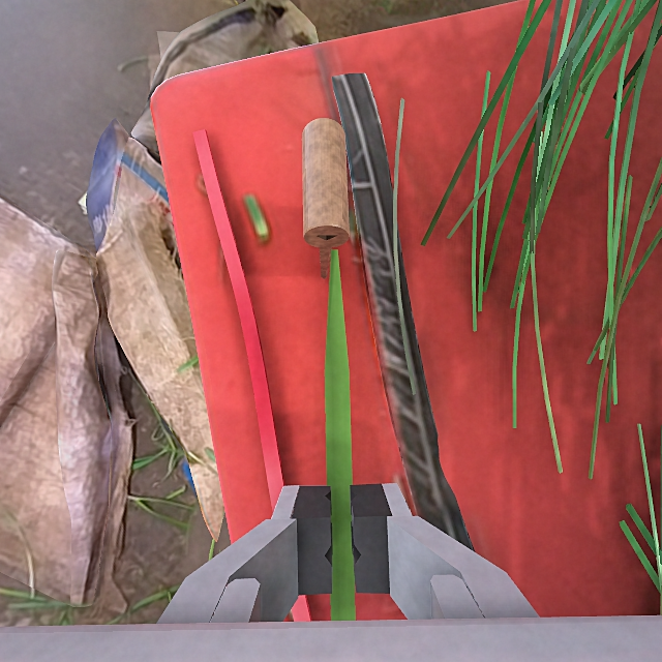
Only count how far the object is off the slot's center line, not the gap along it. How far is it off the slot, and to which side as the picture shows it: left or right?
2.4 mm to the right
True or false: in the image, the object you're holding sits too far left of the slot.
False
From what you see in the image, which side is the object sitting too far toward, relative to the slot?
The right
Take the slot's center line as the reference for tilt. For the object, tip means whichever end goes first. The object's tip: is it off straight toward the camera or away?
Toward, by 5°.
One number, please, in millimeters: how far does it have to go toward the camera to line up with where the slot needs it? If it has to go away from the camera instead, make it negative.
-4.0 mm
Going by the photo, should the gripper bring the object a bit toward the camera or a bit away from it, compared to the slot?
A bit away from the camera, 4.0 mm.
